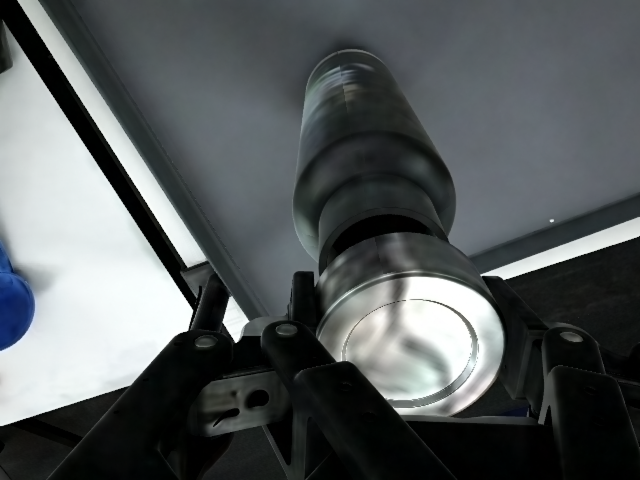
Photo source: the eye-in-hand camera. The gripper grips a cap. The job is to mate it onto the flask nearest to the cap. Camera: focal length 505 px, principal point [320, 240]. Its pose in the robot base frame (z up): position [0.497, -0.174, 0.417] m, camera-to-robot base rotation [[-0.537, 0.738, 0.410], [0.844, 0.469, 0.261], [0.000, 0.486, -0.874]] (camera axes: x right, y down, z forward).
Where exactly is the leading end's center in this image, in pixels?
[397, 309]
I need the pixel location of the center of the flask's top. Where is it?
[385, 267]
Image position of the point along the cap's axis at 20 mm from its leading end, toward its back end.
[407, 349]
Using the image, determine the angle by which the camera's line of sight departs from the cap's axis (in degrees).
35 degrees
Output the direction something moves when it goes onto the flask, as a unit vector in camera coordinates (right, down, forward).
[0.00, -0.49, 0.87]
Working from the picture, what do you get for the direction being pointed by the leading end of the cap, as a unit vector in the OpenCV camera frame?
[-0.02, -0.44, 0.90]
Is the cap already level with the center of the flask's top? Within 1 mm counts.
no
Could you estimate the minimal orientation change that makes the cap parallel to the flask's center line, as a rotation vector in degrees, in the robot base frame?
[-1, 3, 0]
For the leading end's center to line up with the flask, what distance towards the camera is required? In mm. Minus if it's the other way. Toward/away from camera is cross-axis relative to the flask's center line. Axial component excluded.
2
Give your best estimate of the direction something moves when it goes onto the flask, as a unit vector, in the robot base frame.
[0.00, 0.00, -1.00]
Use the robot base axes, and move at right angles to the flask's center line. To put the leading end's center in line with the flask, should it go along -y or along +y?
-y
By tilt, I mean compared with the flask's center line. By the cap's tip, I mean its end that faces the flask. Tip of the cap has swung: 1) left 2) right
1
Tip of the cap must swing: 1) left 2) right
2
